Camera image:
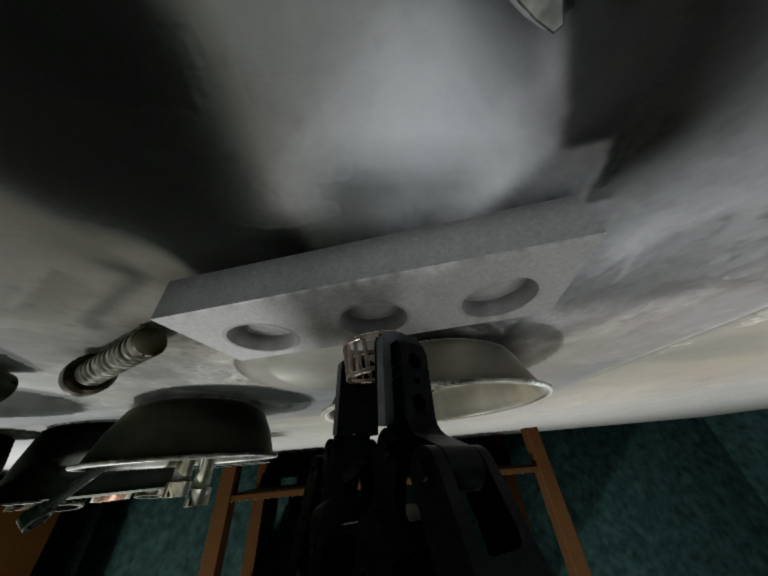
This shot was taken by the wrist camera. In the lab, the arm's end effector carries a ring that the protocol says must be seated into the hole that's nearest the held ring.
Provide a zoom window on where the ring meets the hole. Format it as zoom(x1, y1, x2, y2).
zoom(310, 270, 430, 390)
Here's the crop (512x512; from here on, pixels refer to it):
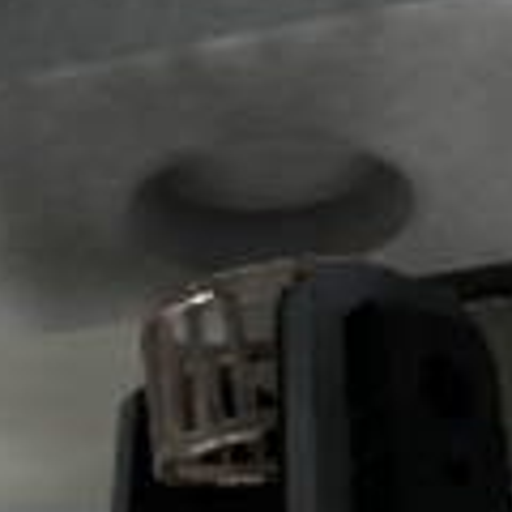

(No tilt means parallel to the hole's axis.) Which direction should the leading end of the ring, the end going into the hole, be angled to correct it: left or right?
right

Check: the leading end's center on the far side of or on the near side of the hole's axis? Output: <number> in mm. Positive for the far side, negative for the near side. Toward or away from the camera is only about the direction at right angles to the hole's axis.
2

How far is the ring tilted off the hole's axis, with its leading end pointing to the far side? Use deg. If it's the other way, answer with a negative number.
-5

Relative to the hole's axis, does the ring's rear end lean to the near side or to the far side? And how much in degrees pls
5° to the far side

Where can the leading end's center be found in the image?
[272, 306]

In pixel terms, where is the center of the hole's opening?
[271, 215]

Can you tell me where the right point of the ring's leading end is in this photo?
[402, 283]

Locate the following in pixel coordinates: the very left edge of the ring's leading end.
[139, 329]

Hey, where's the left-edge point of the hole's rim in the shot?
[124, 225]

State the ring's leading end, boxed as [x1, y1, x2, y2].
[138, 256, 402, 348]

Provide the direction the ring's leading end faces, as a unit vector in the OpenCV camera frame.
[-0.18, -0.86, 0.48]

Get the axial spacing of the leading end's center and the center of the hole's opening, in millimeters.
12

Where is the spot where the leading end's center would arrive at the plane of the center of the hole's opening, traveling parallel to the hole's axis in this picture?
[268, 223]
